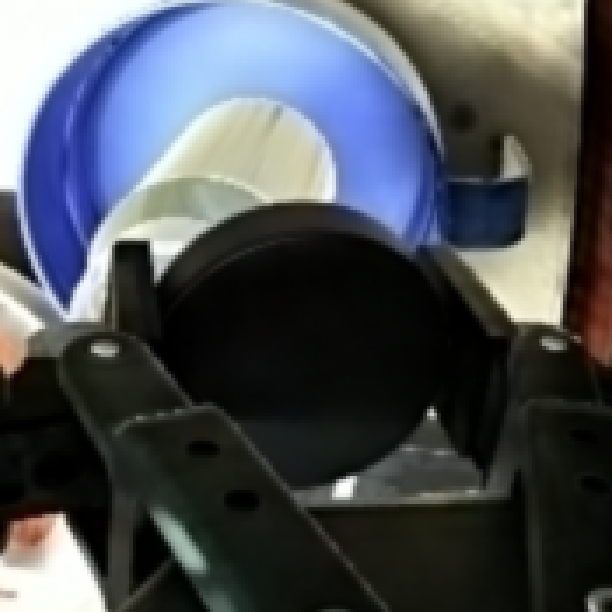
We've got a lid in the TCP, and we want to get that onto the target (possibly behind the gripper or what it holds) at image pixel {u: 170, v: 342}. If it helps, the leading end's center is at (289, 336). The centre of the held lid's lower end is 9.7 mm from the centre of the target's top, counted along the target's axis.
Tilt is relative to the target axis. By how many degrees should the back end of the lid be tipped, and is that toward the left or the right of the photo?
17.3°, toward the left.
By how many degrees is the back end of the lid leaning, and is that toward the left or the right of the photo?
17.3°, toward the right.
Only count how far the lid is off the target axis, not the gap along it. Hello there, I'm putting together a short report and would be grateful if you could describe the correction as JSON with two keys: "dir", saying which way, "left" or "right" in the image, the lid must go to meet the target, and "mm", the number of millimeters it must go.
{"dir": "left", "mm": 19.2}
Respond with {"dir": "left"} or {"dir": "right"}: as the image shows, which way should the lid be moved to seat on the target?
{"dir": "left"}
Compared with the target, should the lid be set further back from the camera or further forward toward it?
Further back
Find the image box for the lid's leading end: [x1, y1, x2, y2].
[141, 199, 431, 453]
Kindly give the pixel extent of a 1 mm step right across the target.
5.4
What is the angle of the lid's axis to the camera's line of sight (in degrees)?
33.4
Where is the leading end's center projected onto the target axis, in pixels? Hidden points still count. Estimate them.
(157, 367)
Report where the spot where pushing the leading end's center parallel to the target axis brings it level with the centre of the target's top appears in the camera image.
(296, 312)
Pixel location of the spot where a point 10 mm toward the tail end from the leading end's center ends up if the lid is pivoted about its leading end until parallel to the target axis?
(281, 365)
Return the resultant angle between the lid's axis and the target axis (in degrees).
17.3
